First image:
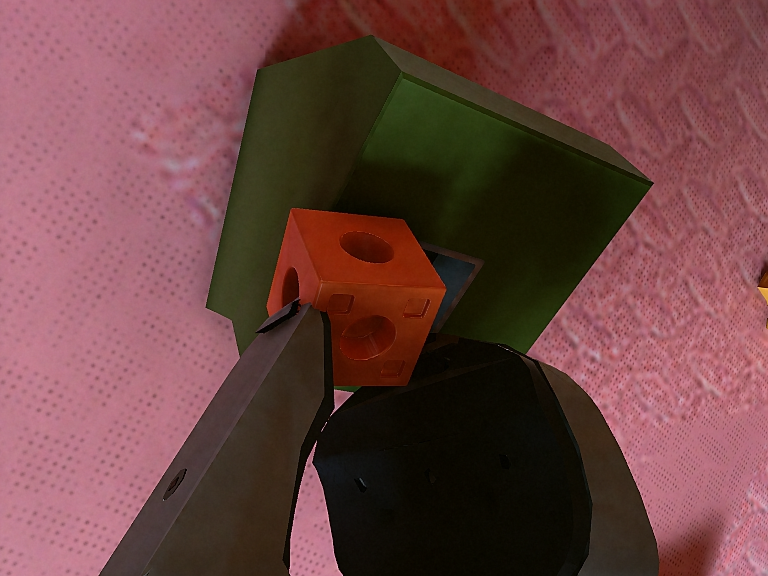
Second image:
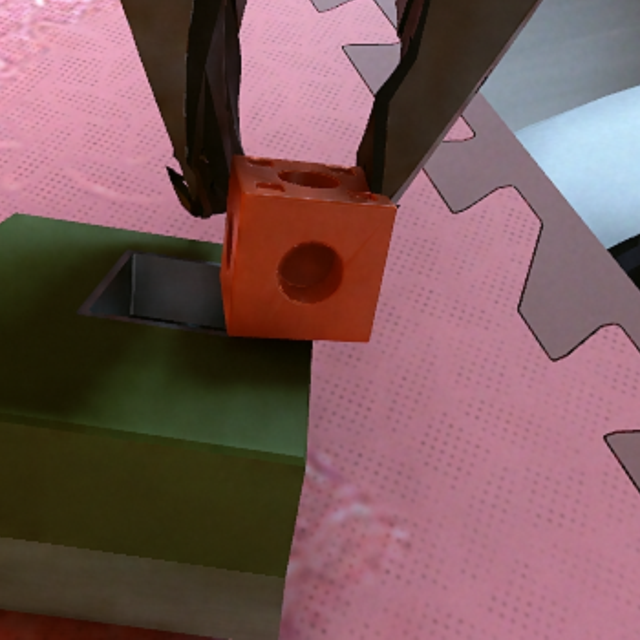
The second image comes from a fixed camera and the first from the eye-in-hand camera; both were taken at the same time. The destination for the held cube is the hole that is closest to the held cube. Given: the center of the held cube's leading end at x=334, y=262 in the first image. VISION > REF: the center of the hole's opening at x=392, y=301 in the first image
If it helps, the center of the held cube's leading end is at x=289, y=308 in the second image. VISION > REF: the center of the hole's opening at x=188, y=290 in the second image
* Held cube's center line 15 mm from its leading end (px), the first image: x=359, y=318
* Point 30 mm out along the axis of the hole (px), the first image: x=452, y=420
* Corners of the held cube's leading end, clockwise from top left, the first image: x=290, y=206, x=404, y=218, x=371, y=311, x=265, y=306
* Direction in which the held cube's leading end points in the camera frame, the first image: [-0.30, -0.59, 0.75]
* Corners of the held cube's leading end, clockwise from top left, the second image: x=219, y=277, x=340, y=285, x=369, y=344, x=226, y=337
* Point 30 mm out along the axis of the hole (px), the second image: x=205, y=93
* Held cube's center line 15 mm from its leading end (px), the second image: x=303, y=211
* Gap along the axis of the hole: 2.2 mm
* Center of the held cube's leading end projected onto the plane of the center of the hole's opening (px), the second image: x=287, y=321
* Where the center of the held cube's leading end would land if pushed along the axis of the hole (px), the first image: x=331, y=255

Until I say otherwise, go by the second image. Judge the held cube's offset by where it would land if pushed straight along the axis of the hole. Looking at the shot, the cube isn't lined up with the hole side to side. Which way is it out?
Right

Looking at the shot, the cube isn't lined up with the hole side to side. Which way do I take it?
Left

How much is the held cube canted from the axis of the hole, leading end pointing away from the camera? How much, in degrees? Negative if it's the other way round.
0

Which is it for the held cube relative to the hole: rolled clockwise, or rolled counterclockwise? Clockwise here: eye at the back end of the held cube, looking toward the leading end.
Counterclockwise

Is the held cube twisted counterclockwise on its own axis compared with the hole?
Yes

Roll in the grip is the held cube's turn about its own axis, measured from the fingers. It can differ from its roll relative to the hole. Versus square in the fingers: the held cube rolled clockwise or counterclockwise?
Counterclockwise

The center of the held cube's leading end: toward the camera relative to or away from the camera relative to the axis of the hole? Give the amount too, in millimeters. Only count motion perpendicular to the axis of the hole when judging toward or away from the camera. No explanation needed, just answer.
Toward, 7.1 mm

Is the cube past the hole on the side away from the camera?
No

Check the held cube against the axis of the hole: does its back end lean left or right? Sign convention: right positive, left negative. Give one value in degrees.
0

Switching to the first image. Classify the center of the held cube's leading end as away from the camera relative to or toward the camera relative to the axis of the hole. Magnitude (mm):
Toward, 15.8 mm

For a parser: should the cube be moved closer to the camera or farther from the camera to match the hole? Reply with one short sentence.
It should be moved farther from the camera.
